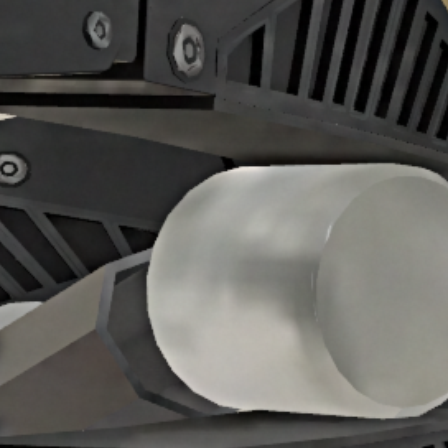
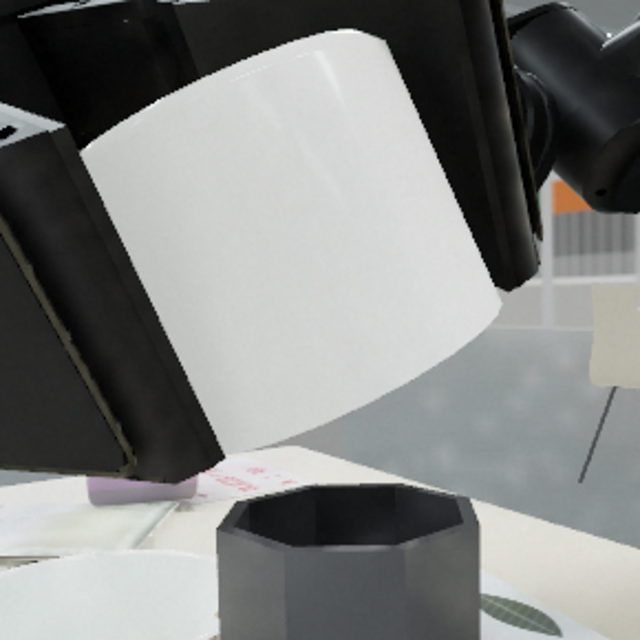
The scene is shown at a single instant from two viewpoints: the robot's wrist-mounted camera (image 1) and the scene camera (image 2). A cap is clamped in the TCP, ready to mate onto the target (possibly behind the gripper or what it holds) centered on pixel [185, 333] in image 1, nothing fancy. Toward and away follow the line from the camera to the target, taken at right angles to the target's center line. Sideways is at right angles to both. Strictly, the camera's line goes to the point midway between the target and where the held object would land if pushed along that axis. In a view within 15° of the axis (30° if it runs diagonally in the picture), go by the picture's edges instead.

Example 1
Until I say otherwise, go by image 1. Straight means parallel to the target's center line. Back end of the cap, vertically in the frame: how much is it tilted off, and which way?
21.2°, down
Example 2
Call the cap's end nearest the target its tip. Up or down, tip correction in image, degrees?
Down 21.2°
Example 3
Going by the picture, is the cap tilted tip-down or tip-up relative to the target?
tip-up
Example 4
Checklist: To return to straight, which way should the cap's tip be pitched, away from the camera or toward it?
The tip should be pitched 15.1° toward the camera.
